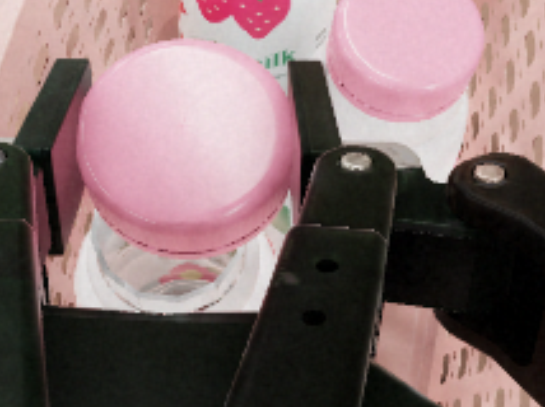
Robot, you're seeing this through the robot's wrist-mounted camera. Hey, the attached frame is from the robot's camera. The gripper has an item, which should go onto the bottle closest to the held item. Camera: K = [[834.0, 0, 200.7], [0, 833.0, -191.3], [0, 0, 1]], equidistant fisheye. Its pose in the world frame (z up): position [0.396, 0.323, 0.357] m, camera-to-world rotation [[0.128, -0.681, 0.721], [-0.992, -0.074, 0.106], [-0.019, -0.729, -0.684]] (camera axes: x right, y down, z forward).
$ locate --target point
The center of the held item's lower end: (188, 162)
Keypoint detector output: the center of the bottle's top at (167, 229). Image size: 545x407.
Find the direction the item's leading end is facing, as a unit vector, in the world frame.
[-0.01, -0.02, -1.00]
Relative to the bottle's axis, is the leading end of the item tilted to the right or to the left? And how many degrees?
Right, 1.0 degrees
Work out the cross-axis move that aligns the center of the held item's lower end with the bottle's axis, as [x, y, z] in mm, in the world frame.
[-5.4, 4.8, 0.0]
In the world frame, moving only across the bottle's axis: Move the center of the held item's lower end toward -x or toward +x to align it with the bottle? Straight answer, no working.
-x
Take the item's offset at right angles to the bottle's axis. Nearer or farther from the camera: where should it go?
nearer
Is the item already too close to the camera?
No
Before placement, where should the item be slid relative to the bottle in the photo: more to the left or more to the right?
It should be slid more to the left.
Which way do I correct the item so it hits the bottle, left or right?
left
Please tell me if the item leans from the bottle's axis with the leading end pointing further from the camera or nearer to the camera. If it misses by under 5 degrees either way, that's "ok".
ok
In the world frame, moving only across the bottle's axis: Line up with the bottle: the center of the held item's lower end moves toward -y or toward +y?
+y
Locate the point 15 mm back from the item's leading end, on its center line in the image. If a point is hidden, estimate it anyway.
(184, 129)
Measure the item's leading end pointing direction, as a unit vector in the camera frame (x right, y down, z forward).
[0.04, 0.74, 0.68]
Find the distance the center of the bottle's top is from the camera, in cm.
19.0 cm
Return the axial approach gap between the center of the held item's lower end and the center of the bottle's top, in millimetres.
28 mm
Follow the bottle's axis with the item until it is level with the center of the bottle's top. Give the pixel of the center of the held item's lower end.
(192, 209)
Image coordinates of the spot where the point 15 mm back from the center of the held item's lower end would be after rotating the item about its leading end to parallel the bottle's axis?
(186, 130)
